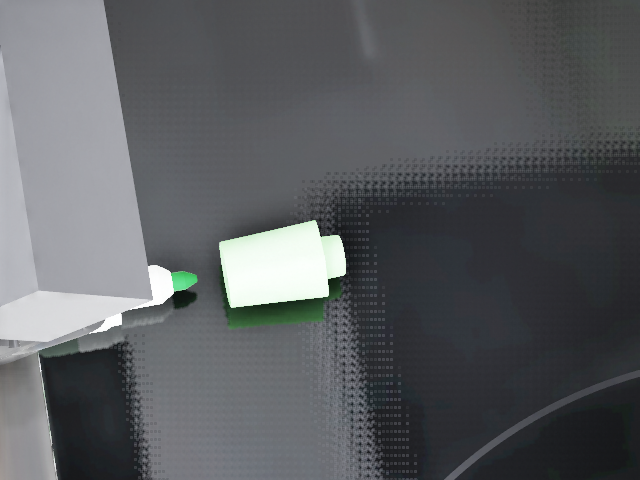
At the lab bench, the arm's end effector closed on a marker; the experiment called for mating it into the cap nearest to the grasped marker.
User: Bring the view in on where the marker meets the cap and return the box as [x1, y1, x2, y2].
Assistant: [130, 210, 240, 320]
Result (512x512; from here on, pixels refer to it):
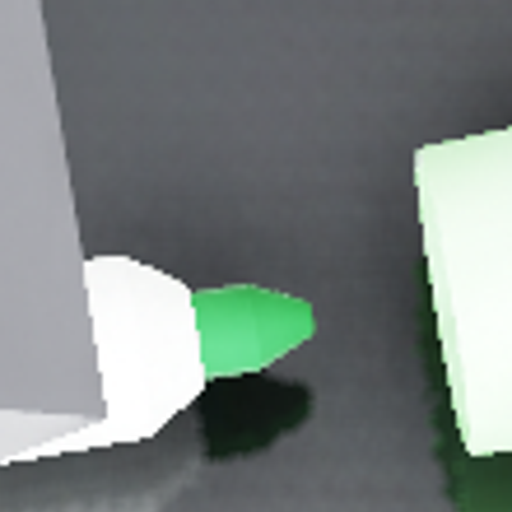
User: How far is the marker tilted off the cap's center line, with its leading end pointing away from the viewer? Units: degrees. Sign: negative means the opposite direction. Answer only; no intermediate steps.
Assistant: 1
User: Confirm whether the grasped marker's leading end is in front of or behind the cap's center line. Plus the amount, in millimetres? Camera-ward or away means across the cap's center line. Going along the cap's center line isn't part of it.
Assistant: Unclear from this view: somewhere between 2 mm in front and 15 mm behind. A closer look or another angle would help.
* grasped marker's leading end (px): [312, 317]
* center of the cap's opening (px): [443, 302]
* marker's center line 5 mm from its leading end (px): [214, 333]
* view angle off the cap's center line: 87 degrees
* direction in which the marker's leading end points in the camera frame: [0.98, -0.16, 0.11]
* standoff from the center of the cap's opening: 7 mm
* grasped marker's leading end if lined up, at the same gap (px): [315, 324]
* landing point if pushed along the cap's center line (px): [440, 295]
